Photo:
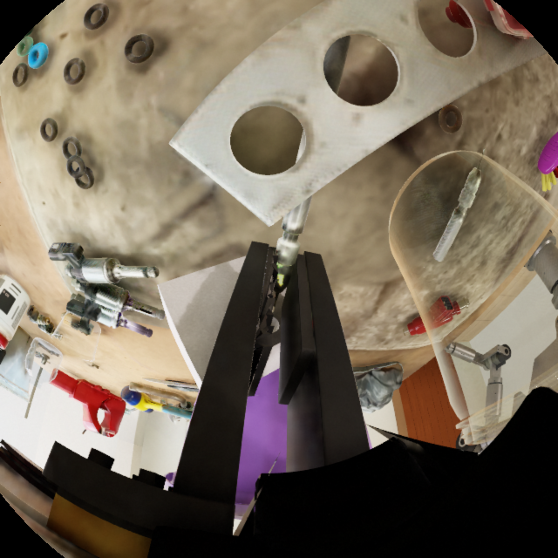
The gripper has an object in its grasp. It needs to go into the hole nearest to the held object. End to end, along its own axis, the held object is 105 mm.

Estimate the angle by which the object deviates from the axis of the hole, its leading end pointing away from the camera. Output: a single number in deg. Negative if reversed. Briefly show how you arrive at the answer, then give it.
Leading end at [272, 312]
50 mm back along its center line: [301, 194]
If it were straight, that would be at [303, 207]
The difference has a component of 15.1 px further from the camera
At about 1.43 px/mm, that's 15.1 / 1.43 = 10.6 mm
Its rear end leans asin(10.6 / 50) = 12° that way, so its leading end points nearer to the camera
=> -12
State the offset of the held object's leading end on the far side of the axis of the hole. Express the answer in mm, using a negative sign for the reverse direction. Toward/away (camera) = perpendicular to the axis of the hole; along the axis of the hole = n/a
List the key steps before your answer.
Leading end at [272, 312], hole at [269, 324]
Gap along the axis ≈ 2.2 mm
Pushed straight in, it lands at [271, 315]
Its miss has a component of 8.9 px further from the camera
Scale that way ≈ 1.94 px/mm
Offset = 8.9 / 1.94 = 4.6 mm
=> +4.6
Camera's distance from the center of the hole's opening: 10.1 cm
